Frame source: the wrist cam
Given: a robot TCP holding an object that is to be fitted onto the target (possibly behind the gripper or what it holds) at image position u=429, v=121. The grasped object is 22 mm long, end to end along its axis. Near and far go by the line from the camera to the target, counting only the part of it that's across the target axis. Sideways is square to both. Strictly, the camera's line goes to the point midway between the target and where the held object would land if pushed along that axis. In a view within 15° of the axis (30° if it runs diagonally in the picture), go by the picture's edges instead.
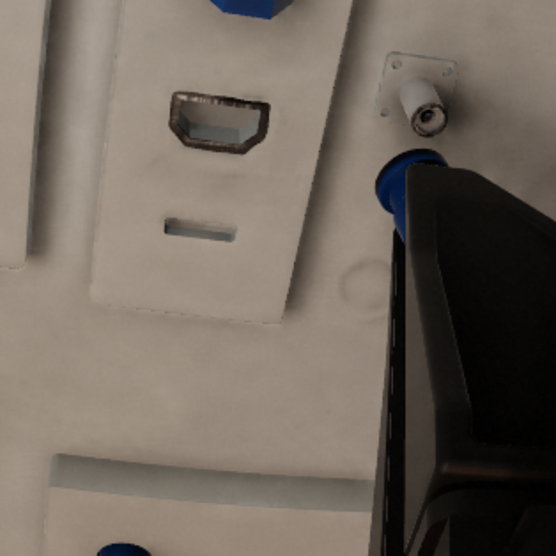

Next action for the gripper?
Swing the object's rear end 5° left and 15° closer to the camera, pivoting on its leading end. Shift the object 8.0 mm right and 9.9 mm farther from the camera. Then push it straight on.
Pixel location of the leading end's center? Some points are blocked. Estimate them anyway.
(410, 177)
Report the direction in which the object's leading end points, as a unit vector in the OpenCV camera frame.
[-0.30, -0.54, 0.79]
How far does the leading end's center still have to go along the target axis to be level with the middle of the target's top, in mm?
34.2 mm
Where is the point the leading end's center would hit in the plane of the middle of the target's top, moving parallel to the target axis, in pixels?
(380, 99)
